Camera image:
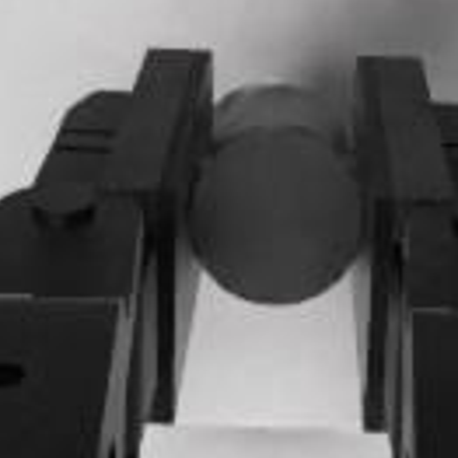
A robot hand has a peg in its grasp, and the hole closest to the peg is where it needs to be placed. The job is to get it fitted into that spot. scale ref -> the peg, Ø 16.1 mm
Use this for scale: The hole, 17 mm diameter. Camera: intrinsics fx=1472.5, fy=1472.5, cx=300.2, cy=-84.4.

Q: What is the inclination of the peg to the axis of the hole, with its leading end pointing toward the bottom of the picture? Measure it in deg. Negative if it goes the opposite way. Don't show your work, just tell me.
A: -5
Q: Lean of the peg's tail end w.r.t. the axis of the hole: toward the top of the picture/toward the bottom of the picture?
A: Down
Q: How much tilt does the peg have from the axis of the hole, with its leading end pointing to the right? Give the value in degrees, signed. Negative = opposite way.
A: 1
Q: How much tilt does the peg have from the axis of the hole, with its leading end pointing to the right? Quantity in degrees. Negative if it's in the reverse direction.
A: 1
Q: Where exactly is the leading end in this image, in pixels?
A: [281, 150]
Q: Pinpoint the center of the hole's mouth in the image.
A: [265, 151]
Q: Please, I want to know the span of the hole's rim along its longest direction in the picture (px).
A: 141
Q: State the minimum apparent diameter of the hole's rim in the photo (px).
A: 138
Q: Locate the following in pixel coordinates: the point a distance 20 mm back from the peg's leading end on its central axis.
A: [279, 172]
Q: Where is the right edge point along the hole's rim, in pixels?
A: [335, 151]
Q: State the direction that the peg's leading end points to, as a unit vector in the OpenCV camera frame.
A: [0.00, 0.04, 1.00]
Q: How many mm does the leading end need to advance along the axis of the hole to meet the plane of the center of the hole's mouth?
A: Can't tell exactly from nearly end-on: roughly 0 to 11 mm. A look from the side would help.
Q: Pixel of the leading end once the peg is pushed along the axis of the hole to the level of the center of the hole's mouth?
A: [281, 150]
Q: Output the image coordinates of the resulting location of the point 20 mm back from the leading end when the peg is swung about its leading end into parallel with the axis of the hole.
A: [283, 156]
